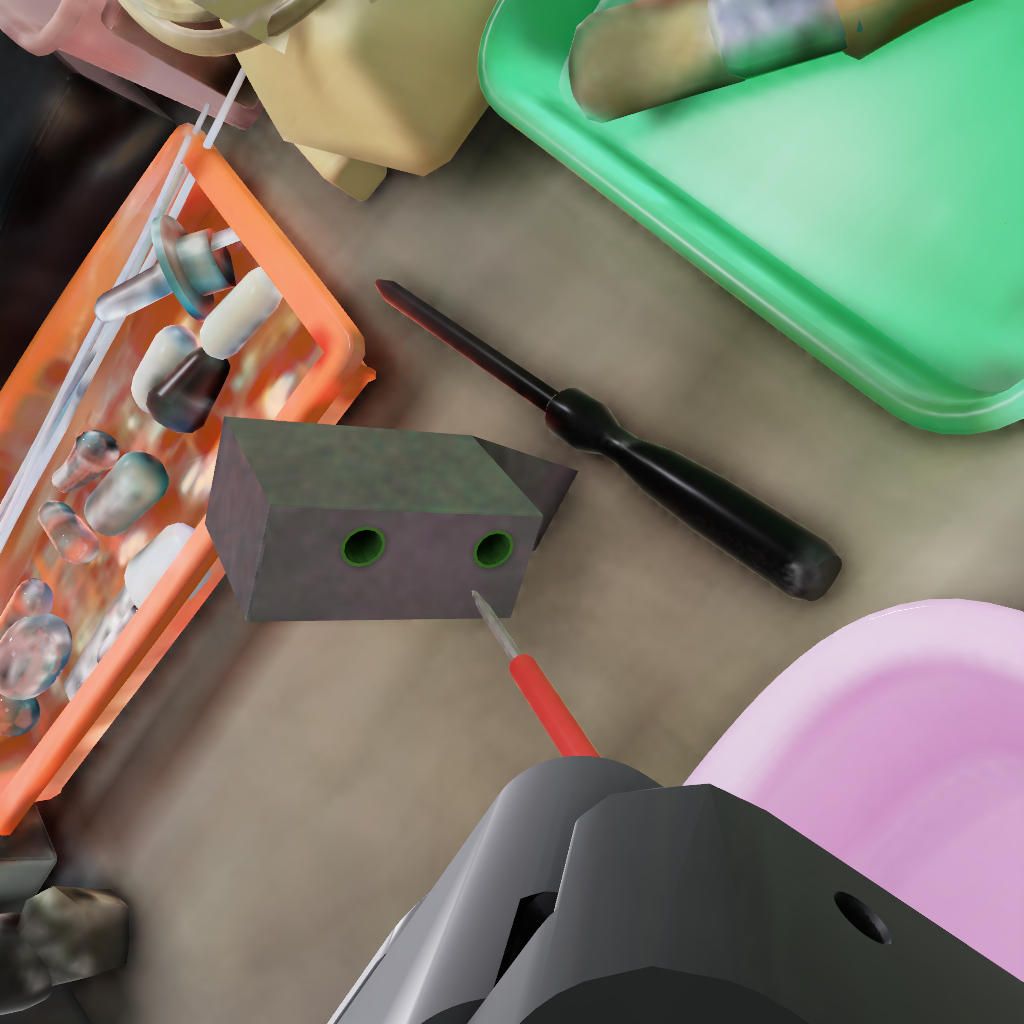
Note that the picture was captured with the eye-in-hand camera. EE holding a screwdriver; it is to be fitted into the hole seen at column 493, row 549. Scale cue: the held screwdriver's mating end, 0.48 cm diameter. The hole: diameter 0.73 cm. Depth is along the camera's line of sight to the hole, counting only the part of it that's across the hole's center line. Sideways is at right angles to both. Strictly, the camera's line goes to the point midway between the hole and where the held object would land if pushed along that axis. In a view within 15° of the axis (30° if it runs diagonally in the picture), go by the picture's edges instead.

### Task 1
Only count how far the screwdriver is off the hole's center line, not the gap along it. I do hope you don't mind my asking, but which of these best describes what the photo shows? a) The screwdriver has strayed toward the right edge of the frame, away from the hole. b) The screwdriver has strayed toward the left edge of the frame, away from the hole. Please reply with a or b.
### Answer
b
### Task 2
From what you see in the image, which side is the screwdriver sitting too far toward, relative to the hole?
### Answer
The left
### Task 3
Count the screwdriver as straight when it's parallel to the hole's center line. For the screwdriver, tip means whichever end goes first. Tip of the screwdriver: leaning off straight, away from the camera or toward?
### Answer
Away
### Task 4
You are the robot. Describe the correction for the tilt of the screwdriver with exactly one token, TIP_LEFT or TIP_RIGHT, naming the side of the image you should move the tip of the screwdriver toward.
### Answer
TIP_LEFT
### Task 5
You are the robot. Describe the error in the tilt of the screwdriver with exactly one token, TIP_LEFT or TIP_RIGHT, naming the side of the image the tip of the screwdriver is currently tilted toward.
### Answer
TIP_RIGHT
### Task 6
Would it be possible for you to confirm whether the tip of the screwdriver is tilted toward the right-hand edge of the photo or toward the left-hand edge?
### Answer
It is tilted toward the right-hand edge.
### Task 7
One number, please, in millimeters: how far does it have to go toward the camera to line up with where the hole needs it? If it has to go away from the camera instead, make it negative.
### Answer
-9 mm
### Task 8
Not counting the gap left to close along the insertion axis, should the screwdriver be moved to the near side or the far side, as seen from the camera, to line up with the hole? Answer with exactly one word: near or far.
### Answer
far
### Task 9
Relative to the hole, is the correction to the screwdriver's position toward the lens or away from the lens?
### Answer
Away from the lens
